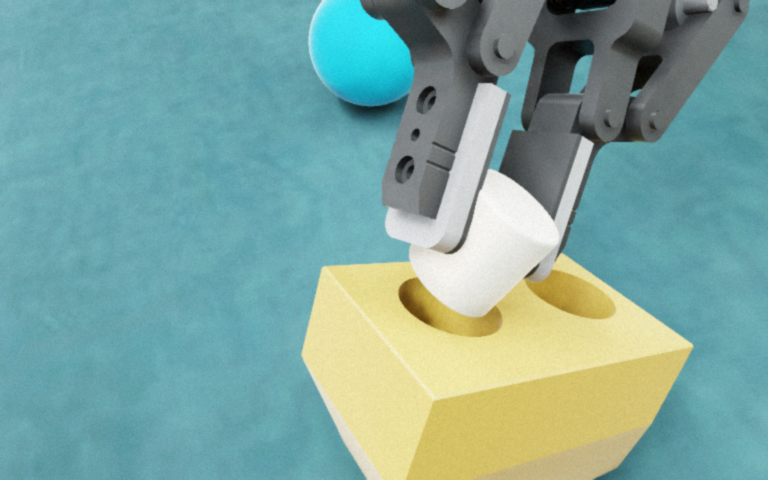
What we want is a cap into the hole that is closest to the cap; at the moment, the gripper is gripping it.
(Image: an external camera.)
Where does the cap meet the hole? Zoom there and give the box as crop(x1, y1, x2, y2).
crop(320, 140, 610, 430)
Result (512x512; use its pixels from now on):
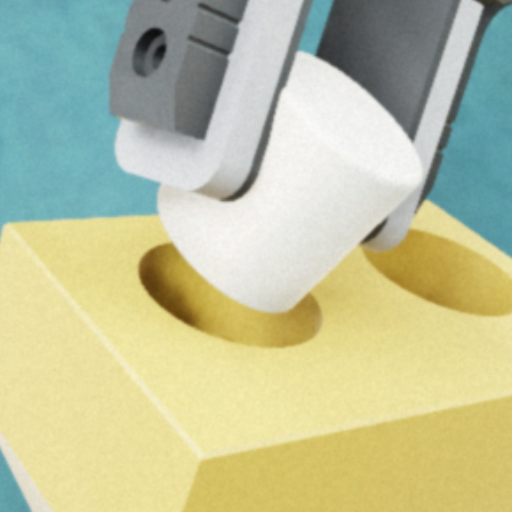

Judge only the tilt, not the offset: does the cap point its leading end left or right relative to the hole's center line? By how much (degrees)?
22° left

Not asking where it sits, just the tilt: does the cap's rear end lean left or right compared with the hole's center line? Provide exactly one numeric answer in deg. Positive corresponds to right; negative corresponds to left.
22

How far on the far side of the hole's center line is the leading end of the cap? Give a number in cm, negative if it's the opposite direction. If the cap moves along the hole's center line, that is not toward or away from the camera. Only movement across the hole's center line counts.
-0.45

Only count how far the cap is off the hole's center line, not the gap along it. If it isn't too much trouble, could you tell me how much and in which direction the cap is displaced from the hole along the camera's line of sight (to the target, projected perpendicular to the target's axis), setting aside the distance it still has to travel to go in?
4.5 mm toward the camera

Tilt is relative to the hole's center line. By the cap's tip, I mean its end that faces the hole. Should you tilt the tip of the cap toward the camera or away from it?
toward

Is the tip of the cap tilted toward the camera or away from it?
away
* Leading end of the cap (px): (228, 243)
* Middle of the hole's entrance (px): (230, 290)
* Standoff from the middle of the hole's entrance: 0.95 cm
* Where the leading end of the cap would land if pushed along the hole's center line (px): (210, 299)
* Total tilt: 22°
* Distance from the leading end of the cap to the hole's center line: 0.51 cm
